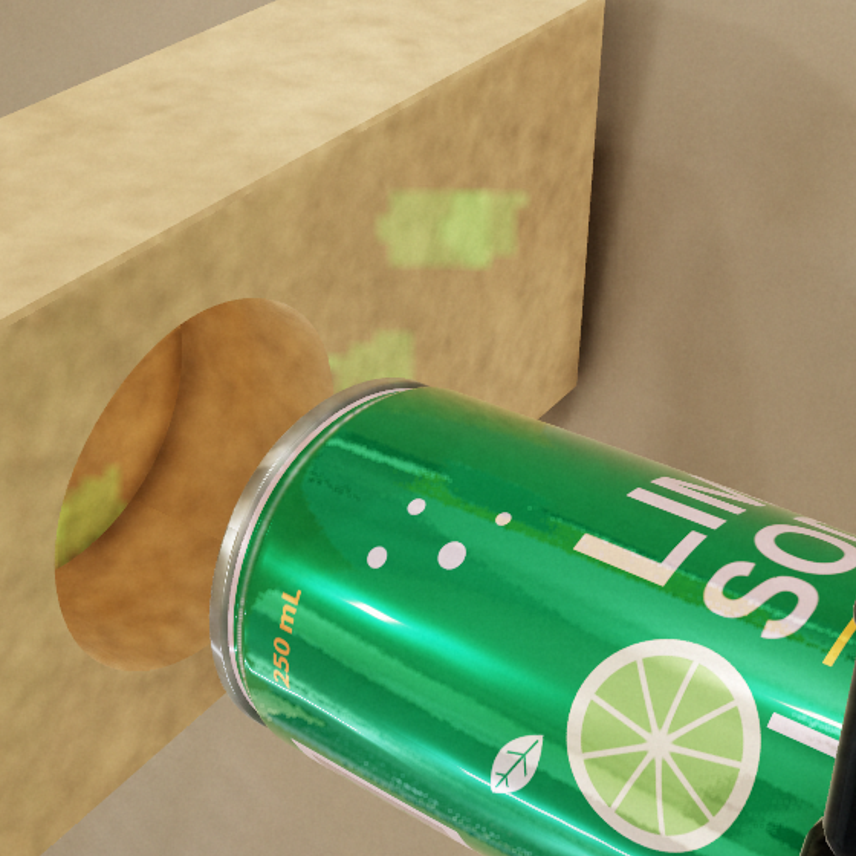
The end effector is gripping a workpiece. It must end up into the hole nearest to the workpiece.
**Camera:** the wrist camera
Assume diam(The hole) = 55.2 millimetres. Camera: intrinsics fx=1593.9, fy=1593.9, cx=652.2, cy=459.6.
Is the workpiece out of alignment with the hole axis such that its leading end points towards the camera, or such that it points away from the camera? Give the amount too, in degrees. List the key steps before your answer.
If it were straight, the workpiece would be seen about 61° from end-on
It's seen about 53° from end-on
Its rear end leans 61 - 53 = 8° towards the camera, so its leading end points away from the camera
So: Away, 8 degrees
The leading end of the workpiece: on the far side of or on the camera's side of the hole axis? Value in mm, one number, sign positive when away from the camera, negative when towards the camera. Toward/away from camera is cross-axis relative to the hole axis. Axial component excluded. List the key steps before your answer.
Leading end at (349, 554), hole at (207, 487)
Gap along the axis ≈ 21.5 mm
Pushed straight in, it lands at (226, 497)
Its miss has a component of 21.0 px away from the camera
Scale that way ≈ 4.07 px/mm
Offset = 21.0 / 4.07 = 5.2 mm
So: 5.2
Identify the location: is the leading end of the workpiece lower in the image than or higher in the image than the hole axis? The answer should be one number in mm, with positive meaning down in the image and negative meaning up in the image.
0.1
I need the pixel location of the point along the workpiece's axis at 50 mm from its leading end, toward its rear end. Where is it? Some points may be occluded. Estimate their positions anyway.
(651, 691)
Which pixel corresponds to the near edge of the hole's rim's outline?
(89, 432)
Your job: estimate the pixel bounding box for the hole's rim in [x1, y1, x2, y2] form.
[54, 298, 333, 670]
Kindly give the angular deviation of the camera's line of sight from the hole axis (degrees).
56 degrees
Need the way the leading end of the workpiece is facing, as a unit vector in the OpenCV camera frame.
[-0.82, -0.31, 0.48]
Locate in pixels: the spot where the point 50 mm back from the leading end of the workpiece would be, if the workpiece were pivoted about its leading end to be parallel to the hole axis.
(669, 703)
